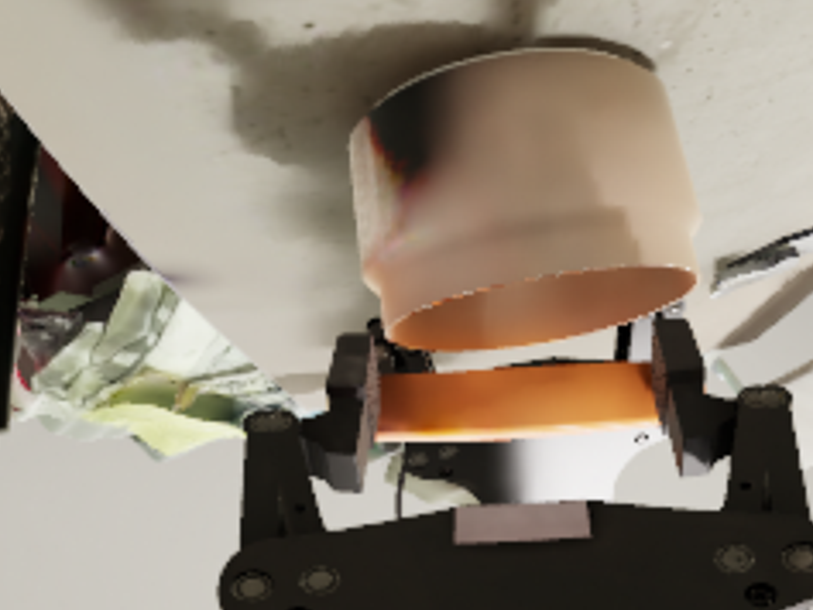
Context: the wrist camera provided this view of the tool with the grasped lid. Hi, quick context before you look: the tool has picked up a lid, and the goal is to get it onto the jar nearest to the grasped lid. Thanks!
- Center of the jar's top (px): (544, 314)
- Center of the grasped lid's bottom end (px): (515, 382)
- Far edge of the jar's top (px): (547, 343)
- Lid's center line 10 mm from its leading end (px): (517, 421)
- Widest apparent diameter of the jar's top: 321 px
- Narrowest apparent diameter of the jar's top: 67 px
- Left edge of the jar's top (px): (385, 338)
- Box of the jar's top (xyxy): [386, 263, 703, 351]
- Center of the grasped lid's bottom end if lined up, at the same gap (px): (557, 382)
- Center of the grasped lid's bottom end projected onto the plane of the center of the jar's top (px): (502, 311)
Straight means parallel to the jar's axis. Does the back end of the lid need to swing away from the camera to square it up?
No
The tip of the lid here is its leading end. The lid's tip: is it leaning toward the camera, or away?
toward
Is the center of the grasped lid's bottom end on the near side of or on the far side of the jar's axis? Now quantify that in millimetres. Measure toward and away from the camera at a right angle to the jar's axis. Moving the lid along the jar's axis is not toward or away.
Can't tell exactly from this view: somewhere between 20.0 mm to the near side and 2.0 mm to the near side. A closer look or another angle would help.
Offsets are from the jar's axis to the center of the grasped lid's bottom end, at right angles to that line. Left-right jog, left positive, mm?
-10.3 mm
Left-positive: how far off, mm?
10.3 mm
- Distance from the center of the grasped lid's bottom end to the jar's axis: 16.1 mm
